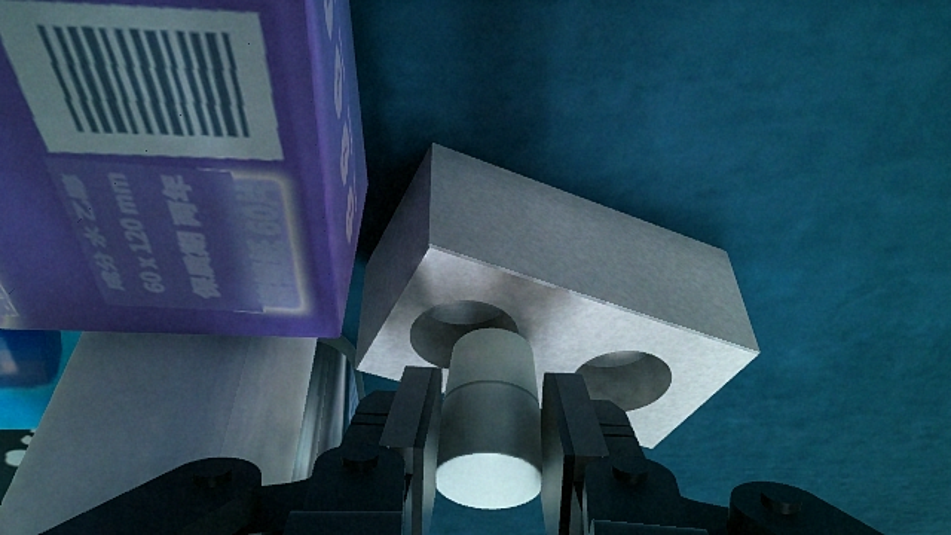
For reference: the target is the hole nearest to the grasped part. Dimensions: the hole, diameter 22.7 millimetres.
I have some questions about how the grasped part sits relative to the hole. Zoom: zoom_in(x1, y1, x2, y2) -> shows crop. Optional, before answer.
zoom_in(350, 190, 680, 520)
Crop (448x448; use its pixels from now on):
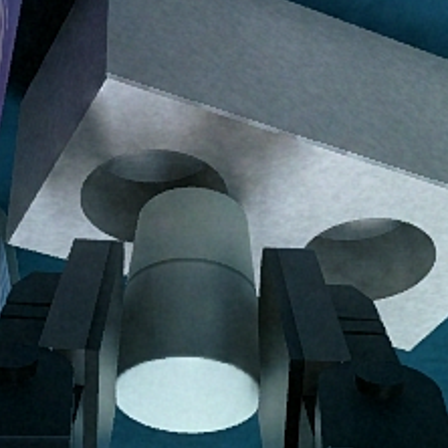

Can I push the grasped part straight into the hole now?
Not yet. Tilt the grasped part's rear end 3° right, pivoting on its leading end. Move the grasped part 6 mm left and 2 mm towards the camera. Then push it straight in.

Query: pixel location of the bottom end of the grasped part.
(193, 220)

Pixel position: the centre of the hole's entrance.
(154, 199)

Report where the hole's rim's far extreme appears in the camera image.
(156, 245)

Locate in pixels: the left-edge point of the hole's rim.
(79, 201)

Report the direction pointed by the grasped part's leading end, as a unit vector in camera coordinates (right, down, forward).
[0.04, -0.72, 0.69]

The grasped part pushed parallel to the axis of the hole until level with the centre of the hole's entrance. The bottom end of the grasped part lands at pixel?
(192, 206)
